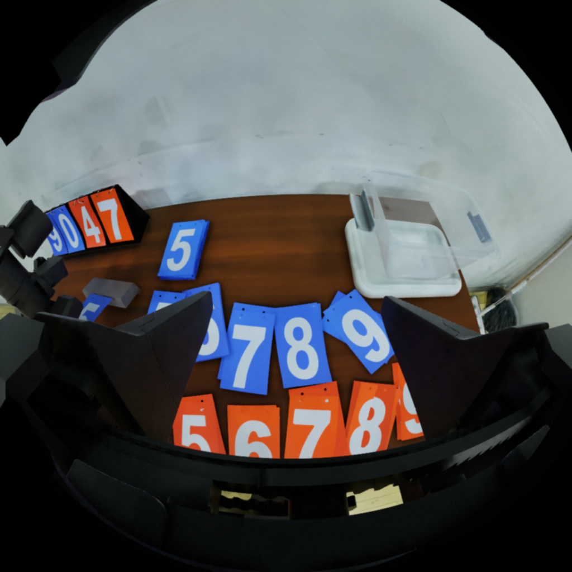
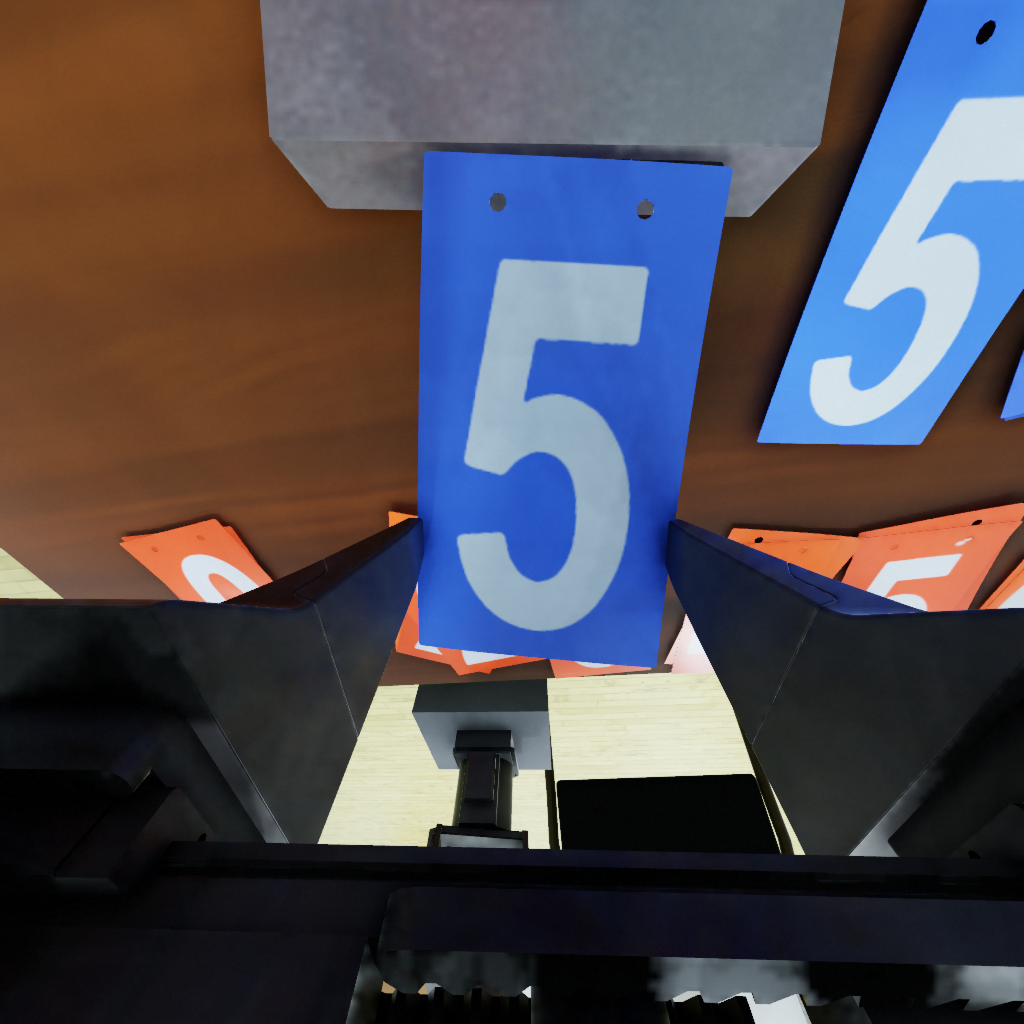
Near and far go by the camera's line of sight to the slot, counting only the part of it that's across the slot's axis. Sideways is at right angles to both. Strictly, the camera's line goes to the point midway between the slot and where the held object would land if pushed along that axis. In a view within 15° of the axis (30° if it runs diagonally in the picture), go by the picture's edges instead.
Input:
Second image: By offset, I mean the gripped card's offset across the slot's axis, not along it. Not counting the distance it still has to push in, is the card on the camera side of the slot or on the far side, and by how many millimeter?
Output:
On the camera side, 6 mm.
